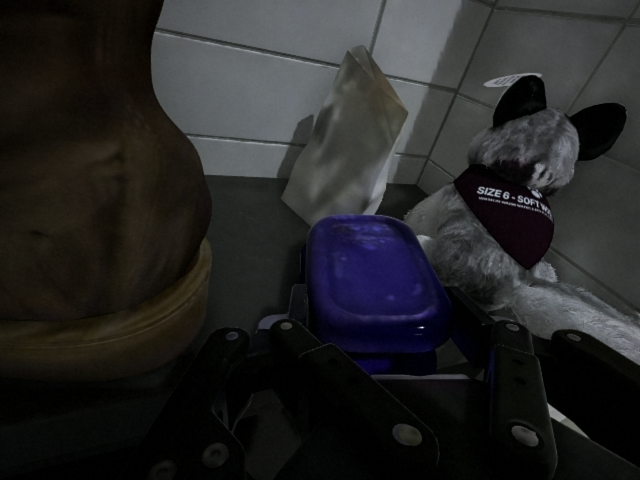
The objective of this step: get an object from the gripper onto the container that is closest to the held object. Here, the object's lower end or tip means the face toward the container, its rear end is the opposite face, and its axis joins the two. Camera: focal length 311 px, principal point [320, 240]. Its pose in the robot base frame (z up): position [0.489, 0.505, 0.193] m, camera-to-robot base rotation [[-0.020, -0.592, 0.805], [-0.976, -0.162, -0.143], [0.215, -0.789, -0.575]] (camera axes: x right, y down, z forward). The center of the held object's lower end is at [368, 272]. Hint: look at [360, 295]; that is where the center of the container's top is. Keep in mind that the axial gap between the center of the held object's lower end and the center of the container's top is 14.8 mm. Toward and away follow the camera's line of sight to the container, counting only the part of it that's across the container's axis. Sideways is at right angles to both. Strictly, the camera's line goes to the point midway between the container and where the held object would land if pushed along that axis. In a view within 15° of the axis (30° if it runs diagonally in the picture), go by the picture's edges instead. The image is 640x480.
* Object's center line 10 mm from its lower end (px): [370, 258]
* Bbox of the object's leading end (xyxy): [304, 224, 452, 352]
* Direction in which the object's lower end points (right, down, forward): [-0.02, 0.84, 0.54]
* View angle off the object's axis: 52 degrees
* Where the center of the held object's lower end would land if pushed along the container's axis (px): [360, 290]
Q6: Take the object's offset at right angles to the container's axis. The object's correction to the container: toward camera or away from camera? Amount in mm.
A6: Toward camera, 4.6 mm.
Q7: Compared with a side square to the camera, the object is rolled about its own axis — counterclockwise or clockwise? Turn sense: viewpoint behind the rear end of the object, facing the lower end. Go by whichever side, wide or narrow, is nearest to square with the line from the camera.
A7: Counterclockwise
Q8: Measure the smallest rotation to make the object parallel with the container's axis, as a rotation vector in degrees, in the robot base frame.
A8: [11, -4, 0]
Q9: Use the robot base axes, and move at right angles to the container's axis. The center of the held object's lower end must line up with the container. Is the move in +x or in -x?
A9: -x
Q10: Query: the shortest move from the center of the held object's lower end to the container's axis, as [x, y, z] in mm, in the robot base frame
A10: [-4.7, 0.7, 0.0]
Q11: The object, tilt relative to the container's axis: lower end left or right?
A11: Right
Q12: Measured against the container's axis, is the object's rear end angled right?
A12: No
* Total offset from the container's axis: 4.8 mm
